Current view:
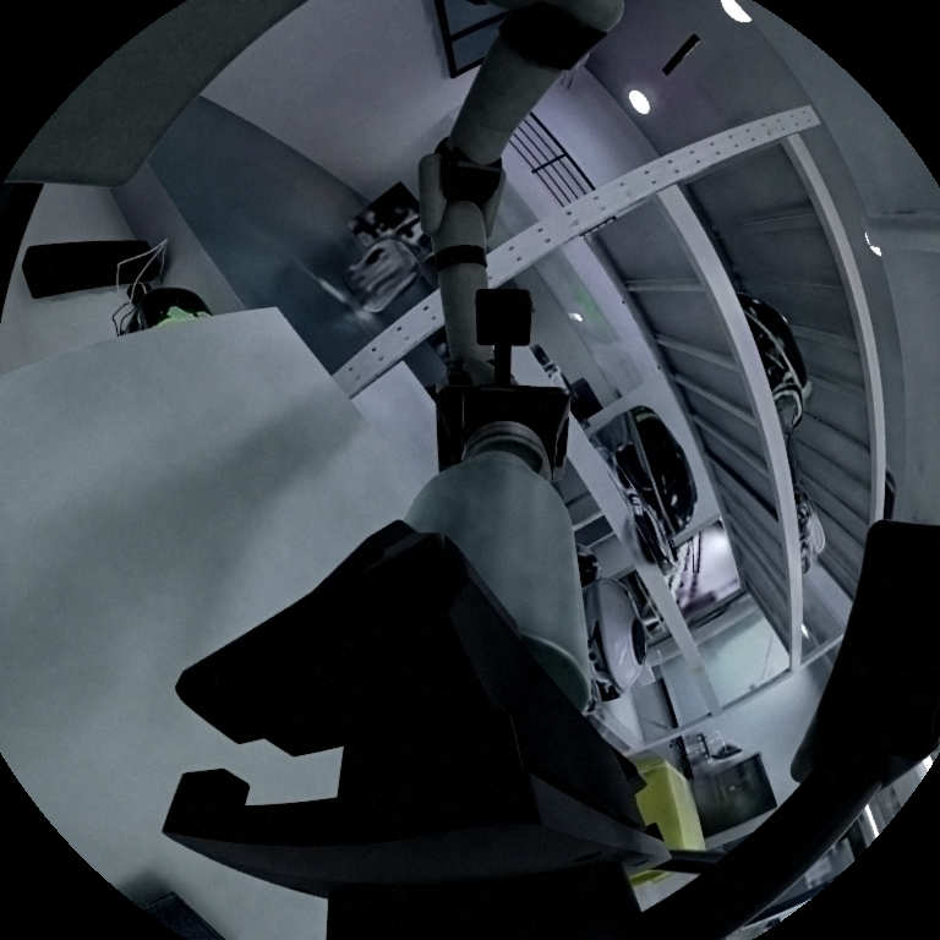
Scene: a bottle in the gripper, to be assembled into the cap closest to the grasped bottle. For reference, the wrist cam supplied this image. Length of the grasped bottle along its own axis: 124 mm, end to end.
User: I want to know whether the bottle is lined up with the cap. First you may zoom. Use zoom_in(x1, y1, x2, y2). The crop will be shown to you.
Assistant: zoom_in(380, 380, 600, 600)
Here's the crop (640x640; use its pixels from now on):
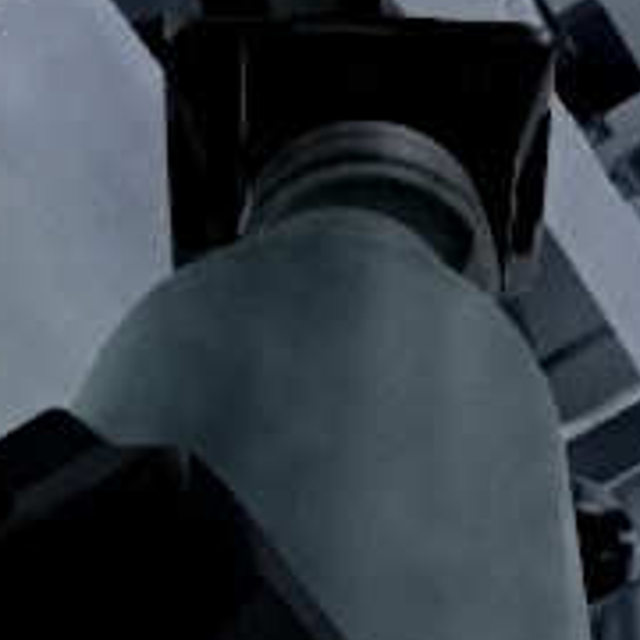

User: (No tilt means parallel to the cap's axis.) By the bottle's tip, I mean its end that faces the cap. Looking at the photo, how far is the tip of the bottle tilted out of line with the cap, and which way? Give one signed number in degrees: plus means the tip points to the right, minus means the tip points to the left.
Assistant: 4°

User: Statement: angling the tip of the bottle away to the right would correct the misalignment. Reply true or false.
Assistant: false

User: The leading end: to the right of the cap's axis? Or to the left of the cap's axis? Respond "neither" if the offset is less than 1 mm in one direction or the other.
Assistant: left

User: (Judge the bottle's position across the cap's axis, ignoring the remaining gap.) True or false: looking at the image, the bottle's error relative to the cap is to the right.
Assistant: False

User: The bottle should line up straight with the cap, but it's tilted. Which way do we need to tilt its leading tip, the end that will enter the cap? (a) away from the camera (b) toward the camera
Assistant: a
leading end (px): (342, 312)
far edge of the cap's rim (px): (364, 400)
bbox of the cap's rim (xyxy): [240, 174, 488, 399]
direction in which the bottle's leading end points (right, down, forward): [0.14, -0.44, 0.89]
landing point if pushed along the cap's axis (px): (342, 300)
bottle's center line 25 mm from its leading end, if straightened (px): (341, 380)
